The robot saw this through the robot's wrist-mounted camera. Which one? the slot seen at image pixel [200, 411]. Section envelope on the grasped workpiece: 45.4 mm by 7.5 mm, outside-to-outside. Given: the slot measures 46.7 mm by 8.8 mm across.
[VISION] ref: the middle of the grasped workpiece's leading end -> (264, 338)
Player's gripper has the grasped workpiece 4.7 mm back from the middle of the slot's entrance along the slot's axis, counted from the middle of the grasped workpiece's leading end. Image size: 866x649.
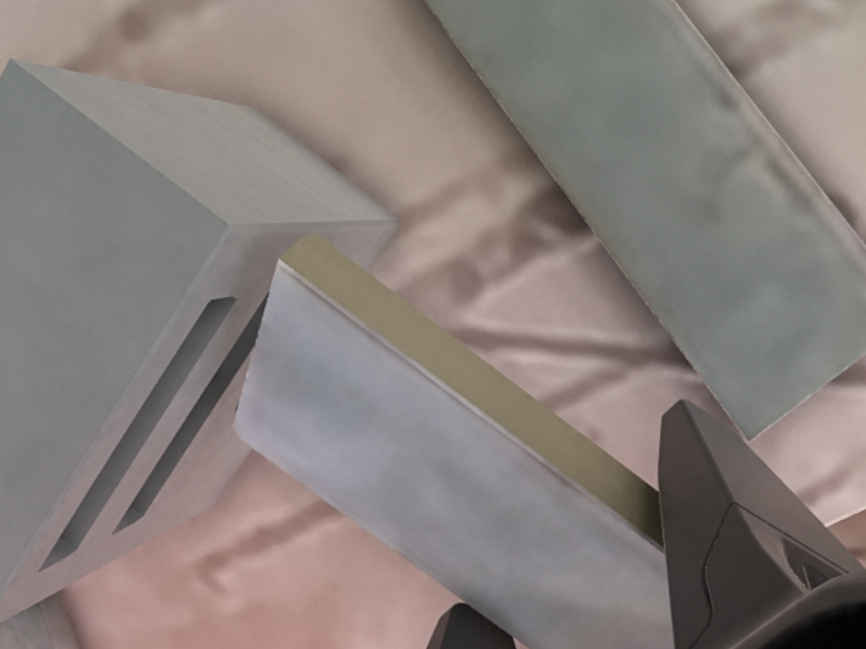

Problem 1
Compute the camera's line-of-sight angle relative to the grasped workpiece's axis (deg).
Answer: 75
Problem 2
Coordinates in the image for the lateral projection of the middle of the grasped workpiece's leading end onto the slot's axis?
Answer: (226, 430)
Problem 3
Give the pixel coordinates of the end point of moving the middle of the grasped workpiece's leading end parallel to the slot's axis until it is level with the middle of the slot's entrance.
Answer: (237, 318)
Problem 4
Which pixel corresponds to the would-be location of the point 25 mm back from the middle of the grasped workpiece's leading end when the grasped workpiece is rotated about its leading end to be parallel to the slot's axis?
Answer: (408, 447)
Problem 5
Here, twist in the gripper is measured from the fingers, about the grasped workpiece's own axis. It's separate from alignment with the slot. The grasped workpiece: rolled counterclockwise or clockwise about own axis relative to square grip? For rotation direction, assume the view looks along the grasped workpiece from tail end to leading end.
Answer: counterclockwise
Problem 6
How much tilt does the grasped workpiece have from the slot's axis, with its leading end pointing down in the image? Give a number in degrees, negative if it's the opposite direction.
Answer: 1
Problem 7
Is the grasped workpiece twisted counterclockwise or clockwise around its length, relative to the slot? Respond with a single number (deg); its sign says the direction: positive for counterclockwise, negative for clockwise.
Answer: 39
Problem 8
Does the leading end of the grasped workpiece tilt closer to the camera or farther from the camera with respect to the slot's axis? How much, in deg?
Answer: 1° closer
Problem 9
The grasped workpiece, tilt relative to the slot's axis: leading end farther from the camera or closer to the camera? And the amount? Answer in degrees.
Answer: 1° closer
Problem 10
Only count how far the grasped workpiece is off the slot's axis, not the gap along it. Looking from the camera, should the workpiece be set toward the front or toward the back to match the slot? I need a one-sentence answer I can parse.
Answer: It should be set toward the back.
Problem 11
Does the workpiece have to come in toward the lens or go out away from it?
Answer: out
